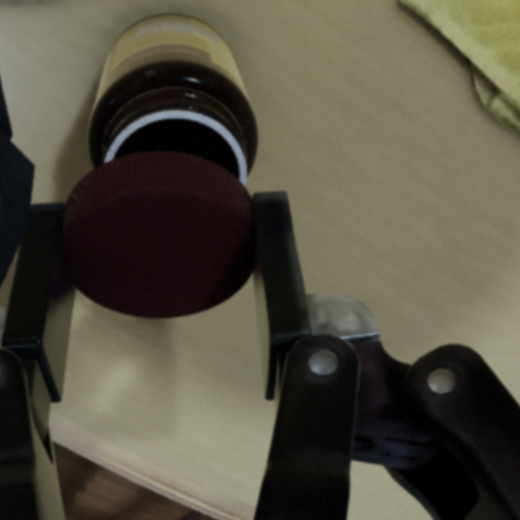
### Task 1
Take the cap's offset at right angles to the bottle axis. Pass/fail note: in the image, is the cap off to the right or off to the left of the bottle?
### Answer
Off to the left
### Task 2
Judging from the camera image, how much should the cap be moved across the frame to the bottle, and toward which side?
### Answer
4 mm toward the right
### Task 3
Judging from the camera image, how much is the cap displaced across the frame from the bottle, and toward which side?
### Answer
4 mm toward the left
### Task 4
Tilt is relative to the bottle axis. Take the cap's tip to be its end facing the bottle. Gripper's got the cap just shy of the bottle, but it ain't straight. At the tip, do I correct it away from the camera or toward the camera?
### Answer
Away
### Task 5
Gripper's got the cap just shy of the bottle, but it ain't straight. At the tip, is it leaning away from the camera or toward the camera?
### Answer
Toward
